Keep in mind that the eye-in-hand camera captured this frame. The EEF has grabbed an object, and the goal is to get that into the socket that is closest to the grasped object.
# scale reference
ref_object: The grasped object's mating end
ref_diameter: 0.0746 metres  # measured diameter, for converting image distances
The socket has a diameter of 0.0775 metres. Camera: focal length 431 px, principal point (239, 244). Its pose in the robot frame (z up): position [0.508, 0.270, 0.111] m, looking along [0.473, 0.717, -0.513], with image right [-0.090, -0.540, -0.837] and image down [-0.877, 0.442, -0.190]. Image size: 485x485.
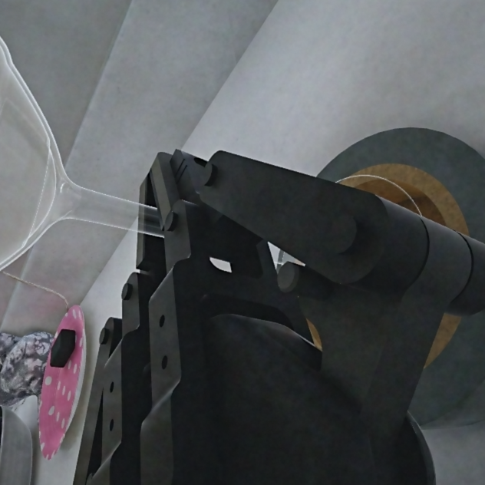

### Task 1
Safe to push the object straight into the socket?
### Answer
Yes. It's lined up and straight, so push it straight in.

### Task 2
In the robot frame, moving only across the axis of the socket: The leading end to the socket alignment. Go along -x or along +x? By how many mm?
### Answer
+x, 0.4 mm

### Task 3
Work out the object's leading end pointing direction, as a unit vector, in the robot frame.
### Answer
[0.01, 0.02, -1.00]

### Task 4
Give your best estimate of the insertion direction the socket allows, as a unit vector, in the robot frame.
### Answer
[0.00, 0.00, -1.00]

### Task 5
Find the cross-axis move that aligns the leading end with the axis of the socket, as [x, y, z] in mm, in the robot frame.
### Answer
[0.4, 0.1, 0.0]

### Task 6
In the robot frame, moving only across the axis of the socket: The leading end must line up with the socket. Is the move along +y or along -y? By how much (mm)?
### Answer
+y, 0.1 mm
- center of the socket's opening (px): (363, 271)
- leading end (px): (345, 267)
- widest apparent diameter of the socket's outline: 192 px
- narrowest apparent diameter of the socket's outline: 150 px
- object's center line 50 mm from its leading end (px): (241, 243)
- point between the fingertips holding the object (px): (178, 187)
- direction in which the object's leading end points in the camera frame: [0.82, 0.19, 0.54]

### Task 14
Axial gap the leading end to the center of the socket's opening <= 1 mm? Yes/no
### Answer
no
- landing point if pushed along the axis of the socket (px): (363, 272)
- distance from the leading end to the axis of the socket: 0.4 mm
